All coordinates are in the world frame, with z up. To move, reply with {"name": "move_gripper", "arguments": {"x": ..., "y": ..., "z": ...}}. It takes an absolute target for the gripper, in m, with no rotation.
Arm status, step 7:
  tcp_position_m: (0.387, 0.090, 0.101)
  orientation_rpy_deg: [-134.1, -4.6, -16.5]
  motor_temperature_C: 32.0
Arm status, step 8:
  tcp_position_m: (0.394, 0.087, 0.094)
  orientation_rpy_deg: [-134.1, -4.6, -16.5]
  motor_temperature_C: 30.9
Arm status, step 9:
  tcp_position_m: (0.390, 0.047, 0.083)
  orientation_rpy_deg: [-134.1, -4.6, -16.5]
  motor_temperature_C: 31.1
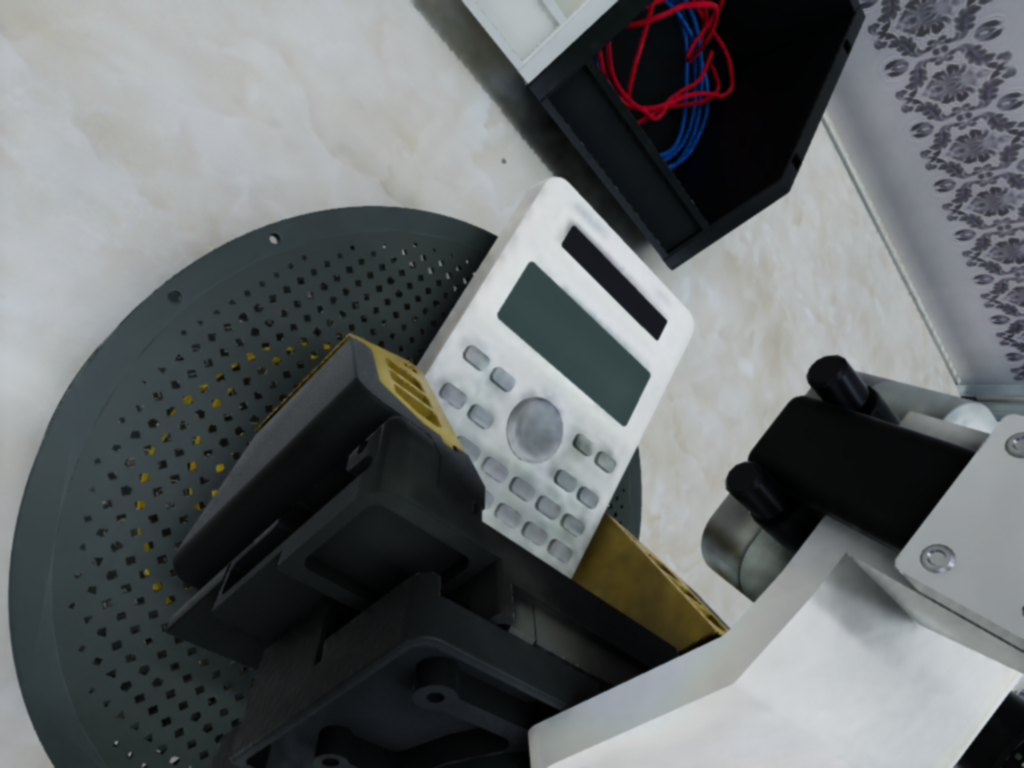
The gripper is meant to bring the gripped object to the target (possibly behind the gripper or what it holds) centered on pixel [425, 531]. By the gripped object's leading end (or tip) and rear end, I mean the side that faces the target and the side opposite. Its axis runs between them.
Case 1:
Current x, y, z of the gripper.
(0.390, 0.047, 0.083)
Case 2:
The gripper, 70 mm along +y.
{"name": "move_gripper", "arguments": {"x": 0.390, "y": 0.117, "z": 0.083}}
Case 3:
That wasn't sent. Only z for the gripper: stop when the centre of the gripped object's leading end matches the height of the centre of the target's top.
{"name": "move_gripper", "arguments": {"x": 0.390, "y": 0.047, "z": 0.071}}
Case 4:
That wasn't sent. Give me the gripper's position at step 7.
(0.387, 0.090, 0.101)
